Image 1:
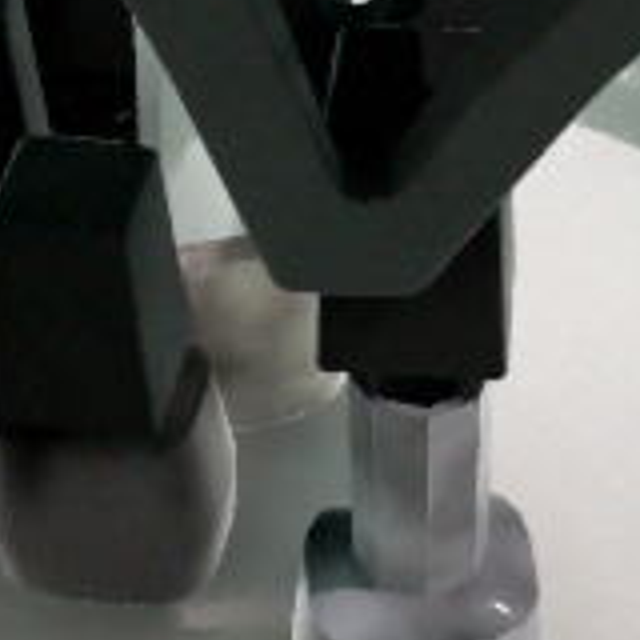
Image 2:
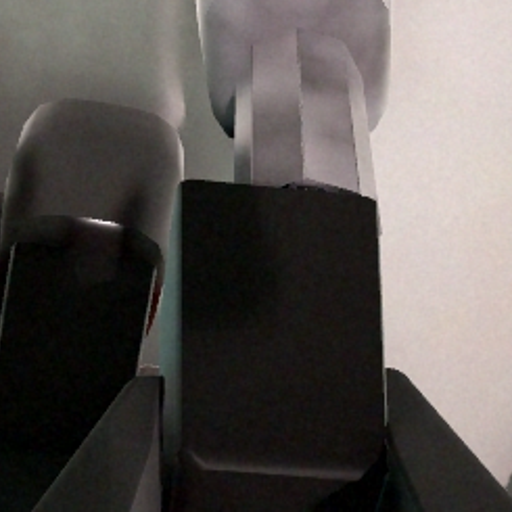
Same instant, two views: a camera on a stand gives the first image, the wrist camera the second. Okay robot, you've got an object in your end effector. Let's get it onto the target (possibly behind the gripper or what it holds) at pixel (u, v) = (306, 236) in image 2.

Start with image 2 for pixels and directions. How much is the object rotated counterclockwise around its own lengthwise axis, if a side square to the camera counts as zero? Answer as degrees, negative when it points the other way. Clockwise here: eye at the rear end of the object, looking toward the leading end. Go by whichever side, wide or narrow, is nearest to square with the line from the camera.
-9
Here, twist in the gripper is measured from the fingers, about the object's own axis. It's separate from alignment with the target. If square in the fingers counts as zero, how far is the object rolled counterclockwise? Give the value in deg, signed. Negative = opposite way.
-9
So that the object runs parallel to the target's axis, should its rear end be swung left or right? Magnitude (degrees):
0°
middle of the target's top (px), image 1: (420, 365)
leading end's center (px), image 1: (417, 309)
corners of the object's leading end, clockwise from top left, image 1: (334, 241), (515, 250), (508, 381), (313, 371)
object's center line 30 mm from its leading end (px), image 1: (417, 80)
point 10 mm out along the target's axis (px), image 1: (420, 294)
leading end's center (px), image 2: (265, 263)
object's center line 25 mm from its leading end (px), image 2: (269, 470)
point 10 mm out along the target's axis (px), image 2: (310, 305)
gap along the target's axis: 4 mm
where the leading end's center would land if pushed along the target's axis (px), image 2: (265, 236)
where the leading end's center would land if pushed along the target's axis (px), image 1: (417, 336)
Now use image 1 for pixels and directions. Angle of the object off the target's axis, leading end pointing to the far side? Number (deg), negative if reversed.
0
